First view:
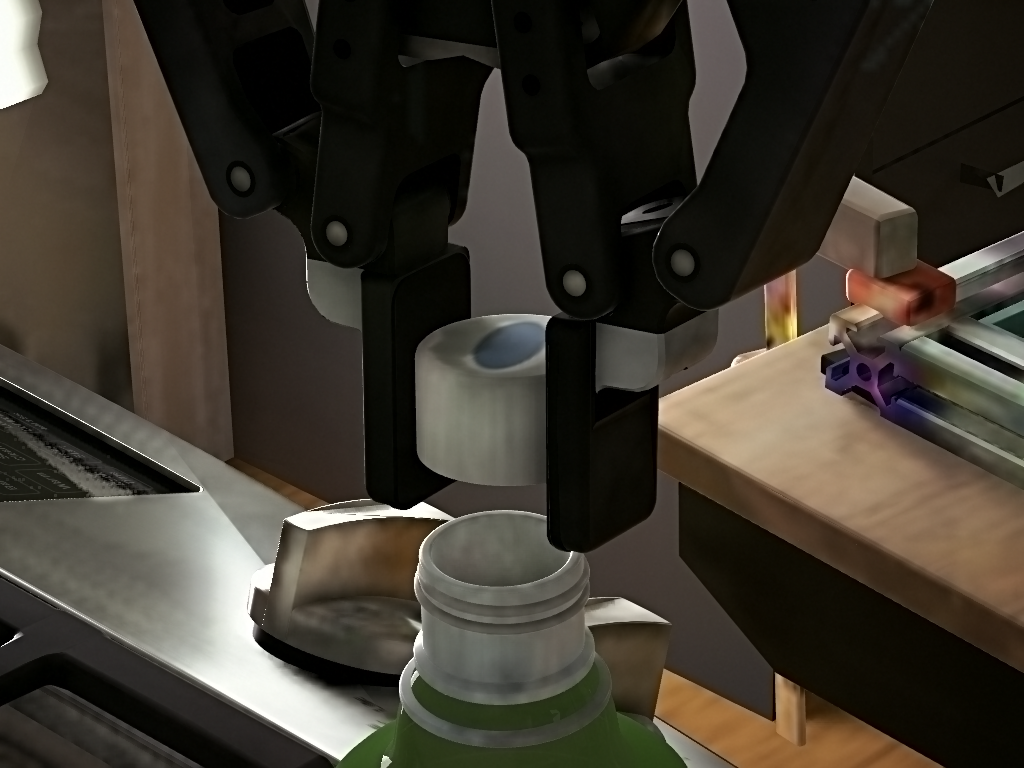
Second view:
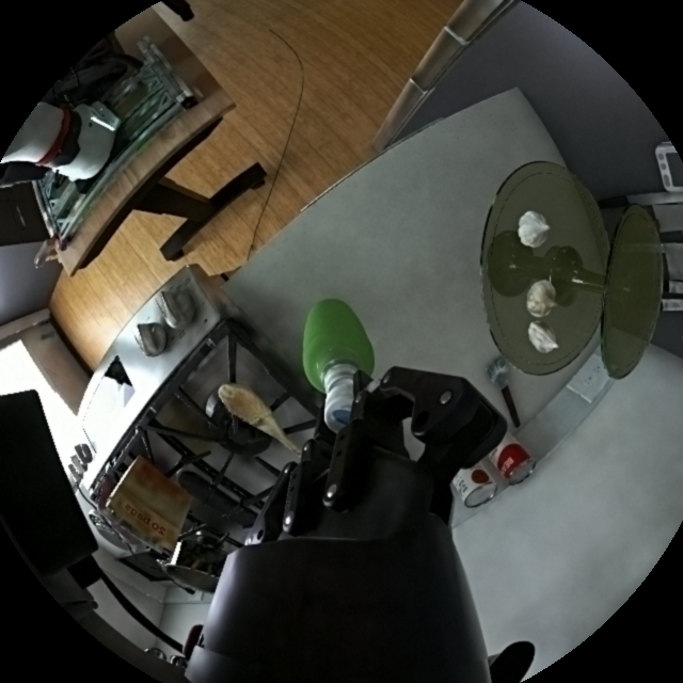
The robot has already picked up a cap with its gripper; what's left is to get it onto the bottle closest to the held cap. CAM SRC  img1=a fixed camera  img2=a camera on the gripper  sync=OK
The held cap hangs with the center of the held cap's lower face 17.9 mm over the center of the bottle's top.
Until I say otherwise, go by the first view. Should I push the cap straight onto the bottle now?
No. Tilt the cap's tail end 7 degrees toward the viewer, pivoting on its leading end. Move the cap 2.4 mm to the left. Then slide it straight on.
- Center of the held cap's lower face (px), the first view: (514, 448)
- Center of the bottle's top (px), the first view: (500, 549)
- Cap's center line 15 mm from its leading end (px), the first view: (511, 357)
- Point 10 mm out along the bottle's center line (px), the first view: (499, 493)
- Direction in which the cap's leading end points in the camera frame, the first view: [0.03, 0.93, 0.37]
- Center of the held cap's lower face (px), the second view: (348, 403)
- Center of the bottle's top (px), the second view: (345, 393)
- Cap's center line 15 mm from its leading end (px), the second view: (348, 416)
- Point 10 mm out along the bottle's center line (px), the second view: (346, 400)
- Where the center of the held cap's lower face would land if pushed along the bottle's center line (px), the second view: (345, 390)
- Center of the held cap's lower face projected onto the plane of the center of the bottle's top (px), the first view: (516, 548)

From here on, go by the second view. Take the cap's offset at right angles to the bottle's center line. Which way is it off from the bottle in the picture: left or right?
Right

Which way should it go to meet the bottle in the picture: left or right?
Left

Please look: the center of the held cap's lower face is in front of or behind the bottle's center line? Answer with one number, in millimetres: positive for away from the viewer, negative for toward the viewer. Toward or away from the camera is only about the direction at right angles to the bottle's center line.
-2.3

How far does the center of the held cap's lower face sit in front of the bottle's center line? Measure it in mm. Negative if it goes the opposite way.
2.3
